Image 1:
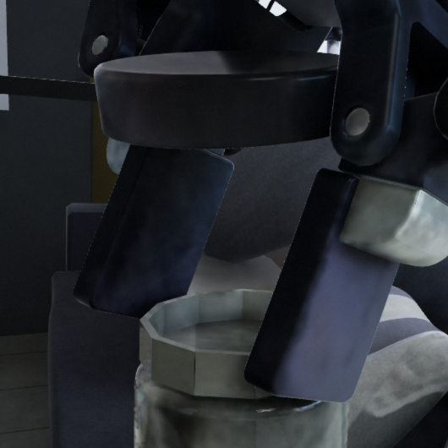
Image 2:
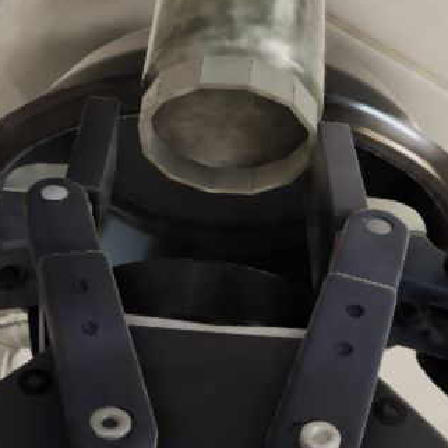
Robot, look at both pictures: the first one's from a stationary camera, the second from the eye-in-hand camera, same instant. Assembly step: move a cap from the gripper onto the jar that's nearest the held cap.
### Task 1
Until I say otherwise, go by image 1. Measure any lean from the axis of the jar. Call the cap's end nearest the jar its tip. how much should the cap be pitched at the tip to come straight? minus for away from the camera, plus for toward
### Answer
+6°
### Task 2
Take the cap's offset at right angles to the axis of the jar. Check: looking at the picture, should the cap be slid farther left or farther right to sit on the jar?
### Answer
Farther right
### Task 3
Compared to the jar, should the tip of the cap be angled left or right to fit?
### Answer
Left.
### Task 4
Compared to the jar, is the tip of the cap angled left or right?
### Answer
Right.
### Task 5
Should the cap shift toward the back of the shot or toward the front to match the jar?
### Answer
Toward the back
